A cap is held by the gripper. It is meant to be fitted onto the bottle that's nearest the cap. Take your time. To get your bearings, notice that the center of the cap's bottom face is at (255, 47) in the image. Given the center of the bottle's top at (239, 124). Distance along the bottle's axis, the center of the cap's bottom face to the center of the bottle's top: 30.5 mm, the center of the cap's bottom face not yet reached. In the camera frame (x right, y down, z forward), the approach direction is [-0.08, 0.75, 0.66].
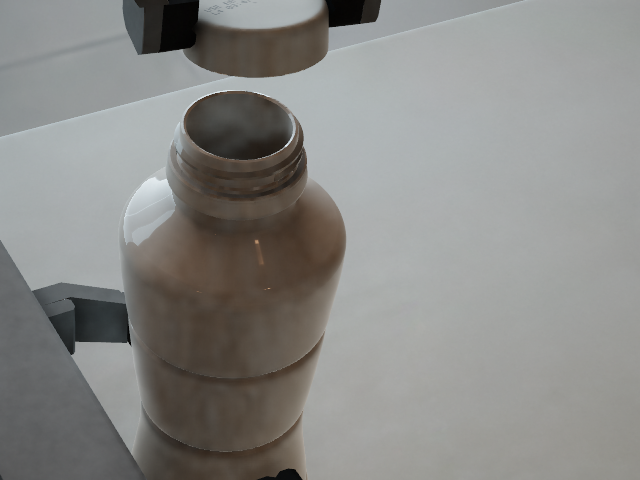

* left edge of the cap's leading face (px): (182, 47)
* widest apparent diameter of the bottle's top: 119 px
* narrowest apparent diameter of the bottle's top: 73 px
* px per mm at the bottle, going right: 3.6
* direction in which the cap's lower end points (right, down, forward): [-0.02, 0.87, 0.50]
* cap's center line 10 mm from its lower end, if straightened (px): (257, 16)
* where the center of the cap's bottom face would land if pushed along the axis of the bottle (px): (249, 138)

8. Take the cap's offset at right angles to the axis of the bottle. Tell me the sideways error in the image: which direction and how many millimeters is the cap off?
Right, 2.9 mm

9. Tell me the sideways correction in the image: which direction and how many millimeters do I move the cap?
Left, 2.9 mm

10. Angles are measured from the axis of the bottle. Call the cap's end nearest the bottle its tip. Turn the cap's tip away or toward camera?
away

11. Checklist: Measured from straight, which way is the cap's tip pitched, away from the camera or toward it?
The tip is pitched 12° toward the camera.

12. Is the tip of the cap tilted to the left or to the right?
The tip is tilted to the right.

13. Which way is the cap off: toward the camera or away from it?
Toward the camera, 5.8 mm.

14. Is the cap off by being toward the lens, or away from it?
Toward the lens, 5.8 mm.
